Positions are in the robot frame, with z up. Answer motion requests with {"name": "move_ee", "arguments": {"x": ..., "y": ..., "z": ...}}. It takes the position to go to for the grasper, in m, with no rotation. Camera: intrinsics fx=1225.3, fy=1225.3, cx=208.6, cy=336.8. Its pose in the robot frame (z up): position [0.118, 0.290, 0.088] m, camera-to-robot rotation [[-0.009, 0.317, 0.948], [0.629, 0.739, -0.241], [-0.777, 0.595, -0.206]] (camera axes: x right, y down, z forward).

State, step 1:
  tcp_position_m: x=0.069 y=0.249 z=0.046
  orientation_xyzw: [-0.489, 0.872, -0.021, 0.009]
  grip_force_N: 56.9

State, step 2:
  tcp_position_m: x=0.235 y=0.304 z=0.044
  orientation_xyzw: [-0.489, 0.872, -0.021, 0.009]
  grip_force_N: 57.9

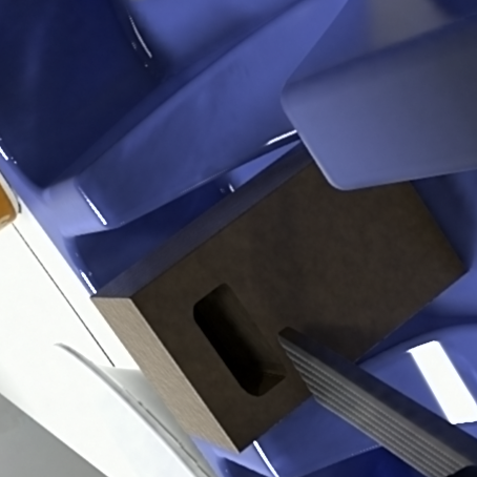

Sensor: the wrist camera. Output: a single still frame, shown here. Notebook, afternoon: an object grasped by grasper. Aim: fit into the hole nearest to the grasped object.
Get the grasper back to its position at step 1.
{"name": "move_ee", "arguments": {"x": 0.069, "y": 0.249, "z": 0.046}}
